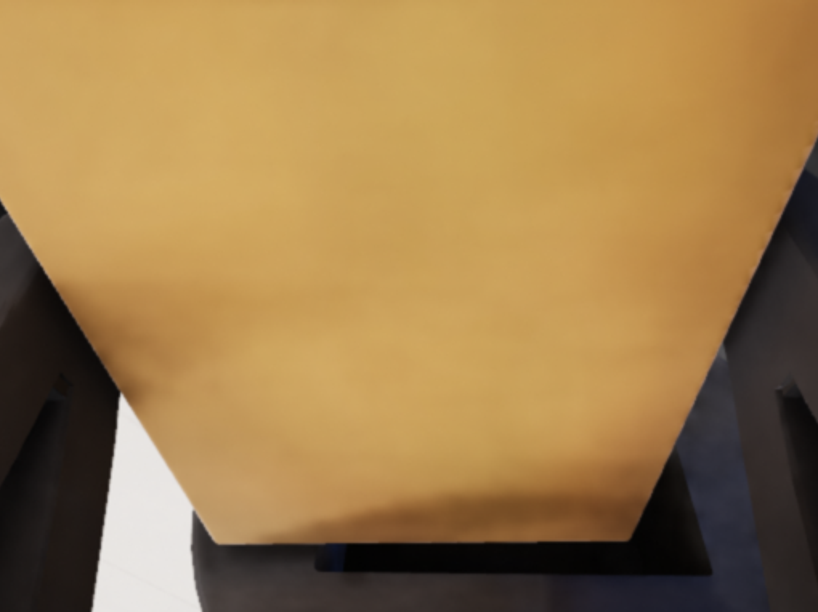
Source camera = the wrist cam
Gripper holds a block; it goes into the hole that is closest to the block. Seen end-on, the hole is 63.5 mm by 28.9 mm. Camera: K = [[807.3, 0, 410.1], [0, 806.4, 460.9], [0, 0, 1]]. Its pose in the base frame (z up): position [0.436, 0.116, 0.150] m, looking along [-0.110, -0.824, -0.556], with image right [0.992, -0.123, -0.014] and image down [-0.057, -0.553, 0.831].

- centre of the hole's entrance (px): [508, 496]
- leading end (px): [420, 463]
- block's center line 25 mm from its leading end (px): [416, 371]
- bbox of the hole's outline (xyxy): [314, 426, 707, 575]
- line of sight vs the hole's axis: 32°
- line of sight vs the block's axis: 29°
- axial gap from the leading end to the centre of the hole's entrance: 10.0 mm
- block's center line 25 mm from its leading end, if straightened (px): [421, 359]
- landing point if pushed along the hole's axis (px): [420, 495]
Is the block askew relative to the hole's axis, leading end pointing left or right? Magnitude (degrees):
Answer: right, 1°
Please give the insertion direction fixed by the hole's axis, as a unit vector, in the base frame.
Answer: [-0.12, -0.99, 0.00]
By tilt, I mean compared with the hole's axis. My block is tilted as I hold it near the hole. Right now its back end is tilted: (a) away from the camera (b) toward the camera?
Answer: b
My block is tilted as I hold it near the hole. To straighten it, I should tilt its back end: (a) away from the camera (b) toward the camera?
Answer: a
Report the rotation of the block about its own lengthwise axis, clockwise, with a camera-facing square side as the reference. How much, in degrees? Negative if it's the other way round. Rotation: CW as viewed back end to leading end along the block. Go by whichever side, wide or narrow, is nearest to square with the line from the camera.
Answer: +2
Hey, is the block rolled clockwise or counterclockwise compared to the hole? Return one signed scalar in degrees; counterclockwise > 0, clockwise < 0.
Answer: 0
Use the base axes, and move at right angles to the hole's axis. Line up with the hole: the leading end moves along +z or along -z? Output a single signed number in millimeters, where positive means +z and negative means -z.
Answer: -0.1
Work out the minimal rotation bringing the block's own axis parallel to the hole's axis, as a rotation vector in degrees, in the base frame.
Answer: [-5, 1, -1]
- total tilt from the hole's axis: 5°
